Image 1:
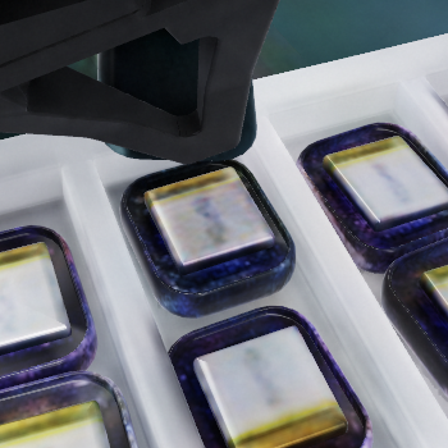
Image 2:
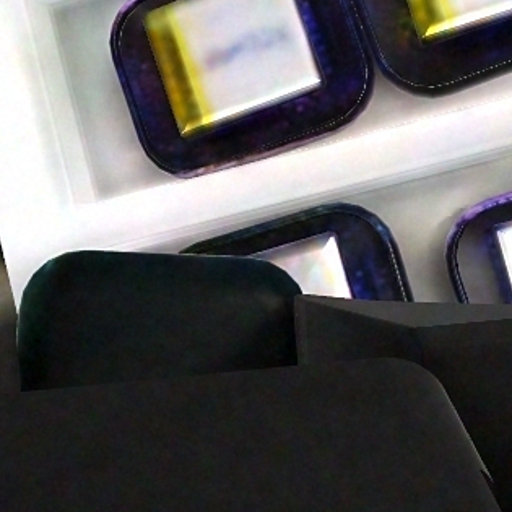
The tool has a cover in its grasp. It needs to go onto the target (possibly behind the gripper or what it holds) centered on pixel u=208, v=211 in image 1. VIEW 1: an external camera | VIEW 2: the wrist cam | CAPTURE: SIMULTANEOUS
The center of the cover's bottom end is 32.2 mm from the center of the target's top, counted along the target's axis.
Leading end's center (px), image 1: (176, 84)
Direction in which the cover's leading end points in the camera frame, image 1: [-0.12, 0.50, 0.86]
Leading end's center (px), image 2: (161, 375)
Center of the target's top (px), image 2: (278, 322)
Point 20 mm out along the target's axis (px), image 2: (260, 331)
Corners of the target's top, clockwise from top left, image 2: (184, 273), (333, 229), (376, 372), (223, 413)
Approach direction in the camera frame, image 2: [0.20, 0.05, 0.98]
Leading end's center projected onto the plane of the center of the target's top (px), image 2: (204, 353)
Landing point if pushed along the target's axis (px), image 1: (181, 177)
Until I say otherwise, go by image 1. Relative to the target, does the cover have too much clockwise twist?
Yes.
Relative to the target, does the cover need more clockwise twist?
No.
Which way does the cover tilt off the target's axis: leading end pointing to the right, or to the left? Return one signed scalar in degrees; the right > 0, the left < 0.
-6
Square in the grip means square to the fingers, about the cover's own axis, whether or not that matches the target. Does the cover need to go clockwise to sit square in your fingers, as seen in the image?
No
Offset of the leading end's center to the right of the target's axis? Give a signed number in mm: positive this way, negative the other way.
-7
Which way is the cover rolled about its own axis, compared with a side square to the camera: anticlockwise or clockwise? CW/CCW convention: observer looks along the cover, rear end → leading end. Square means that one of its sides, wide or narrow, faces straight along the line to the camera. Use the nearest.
Anticlockwise
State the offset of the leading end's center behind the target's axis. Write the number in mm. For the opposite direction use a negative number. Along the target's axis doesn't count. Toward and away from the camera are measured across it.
13
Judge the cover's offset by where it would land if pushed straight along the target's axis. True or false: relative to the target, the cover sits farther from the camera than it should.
True
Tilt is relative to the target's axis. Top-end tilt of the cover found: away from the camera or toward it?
The top end is tilted 12° toward the camera.
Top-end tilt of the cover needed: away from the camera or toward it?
The top end needs tilting 12° away from the camera.
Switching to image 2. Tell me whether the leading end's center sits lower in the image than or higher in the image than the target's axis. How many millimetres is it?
6 mm lower
